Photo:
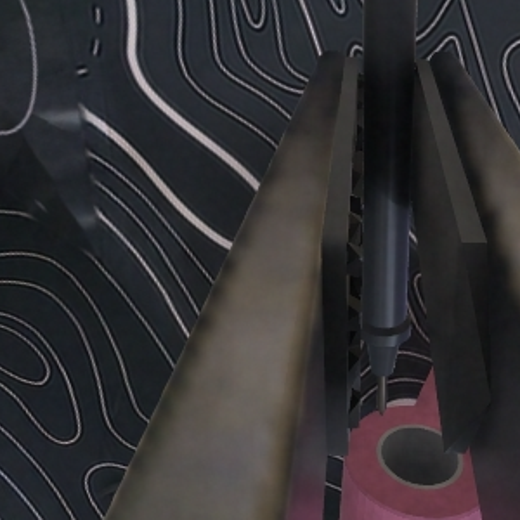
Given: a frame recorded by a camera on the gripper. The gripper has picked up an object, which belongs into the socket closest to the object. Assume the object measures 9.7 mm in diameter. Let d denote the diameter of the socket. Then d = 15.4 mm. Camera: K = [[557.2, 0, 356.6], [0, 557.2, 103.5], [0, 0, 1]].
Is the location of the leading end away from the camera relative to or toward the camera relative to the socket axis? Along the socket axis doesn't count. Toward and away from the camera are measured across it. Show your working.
Leading end at [381, 416], socket at [419, 454]
Gap along the axis ≈ 13.3 mm
Pushed straight in, it lands at [376, 482]
Its miss has a component of 34.6 px toward the camera
Scale that way ≈ 3.91 px/mm
Offset = 34.6 / 3.91 = 8.8 mm
Answer: toward

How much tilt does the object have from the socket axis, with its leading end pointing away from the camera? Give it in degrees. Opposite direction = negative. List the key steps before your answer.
Leading end at [381, 416]
50 mm back along its center line: [386, 156]
If it were straight, that would be at [402, 150]
The difference has a component of 6.0 px toward the camera
At about 1.25 px/mm, that's 6.0 / 1.25 = 4.8 mm
Its tail end leans asin(4.8 / 50) = 6° that way, so its leading end points away from the camera
Answer: 6

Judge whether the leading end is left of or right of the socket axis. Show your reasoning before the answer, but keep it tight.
Leading end at [381, 416], socket at [419, 454]
Gap along the axis ≈ 13.3 mm
Pushed straight in, it lands at [376, 482]
Its miss has a component of 40.9 px left
Scale that way ≈ 5.21 px/mm
Offset = 40.9 / 5.21 = 7.9 mm
Answer: left
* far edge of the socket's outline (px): [420, 428]
